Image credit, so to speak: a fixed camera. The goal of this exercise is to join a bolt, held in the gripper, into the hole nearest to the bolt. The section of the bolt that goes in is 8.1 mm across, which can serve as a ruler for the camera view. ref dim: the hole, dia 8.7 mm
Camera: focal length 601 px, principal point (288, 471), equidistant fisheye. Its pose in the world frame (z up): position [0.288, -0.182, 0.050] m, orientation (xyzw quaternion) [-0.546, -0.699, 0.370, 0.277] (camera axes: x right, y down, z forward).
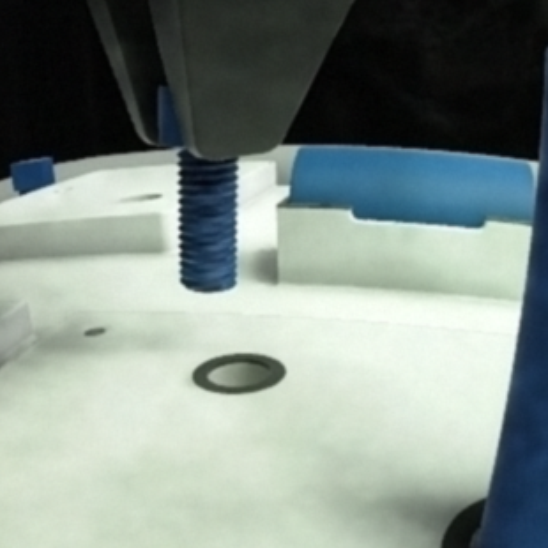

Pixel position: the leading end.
(208, 283)

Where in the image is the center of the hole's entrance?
(239, 372)

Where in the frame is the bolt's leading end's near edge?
(208, 293)

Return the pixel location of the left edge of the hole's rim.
(206, 374)

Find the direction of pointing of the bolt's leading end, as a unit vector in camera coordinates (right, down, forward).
[-0.05, 0.78, 0.63]

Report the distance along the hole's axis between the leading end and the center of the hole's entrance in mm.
10 mm

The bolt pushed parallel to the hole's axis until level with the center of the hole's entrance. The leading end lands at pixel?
(213, 347)

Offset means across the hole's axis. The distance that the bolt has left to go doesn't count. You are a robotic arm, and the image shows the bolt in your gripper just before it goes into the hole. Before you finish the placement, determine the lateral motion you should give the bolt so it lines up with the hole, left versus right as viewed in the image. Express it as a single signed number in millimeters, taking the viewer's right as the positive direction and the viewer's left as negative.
+3 mm

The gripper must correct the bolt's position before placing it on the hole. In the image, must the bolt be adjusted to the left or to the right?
To the right

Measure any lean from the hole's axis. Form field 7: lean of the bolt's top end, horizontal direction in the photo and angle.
Right, 3°

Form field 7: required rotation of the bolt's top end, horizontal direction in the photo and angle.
Left, 3°

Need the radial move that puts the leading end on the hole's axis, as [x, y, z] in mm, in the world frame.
[7.4, 6.6, 0.0]

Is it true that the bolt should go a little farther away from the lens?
No

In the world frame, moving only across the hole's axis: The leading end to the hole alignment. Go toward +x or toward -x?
+x

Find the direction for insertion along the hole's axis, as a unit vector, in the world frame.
[0.00, 0.00, -1.00]

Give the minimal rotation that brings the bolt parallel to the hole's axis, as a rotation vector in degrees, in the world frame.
[5, -3, 0]

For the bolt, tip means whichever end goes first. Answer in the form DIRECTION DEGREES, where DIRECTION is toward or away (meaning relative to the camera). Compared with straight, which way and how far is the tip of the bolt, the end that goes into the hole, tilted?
away 5

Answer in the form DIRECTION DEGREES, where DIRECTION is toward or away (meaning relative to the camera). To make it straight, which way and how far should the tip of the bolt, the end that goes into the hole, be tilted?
toward 5

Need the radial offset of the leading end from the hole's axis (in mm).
10 mm
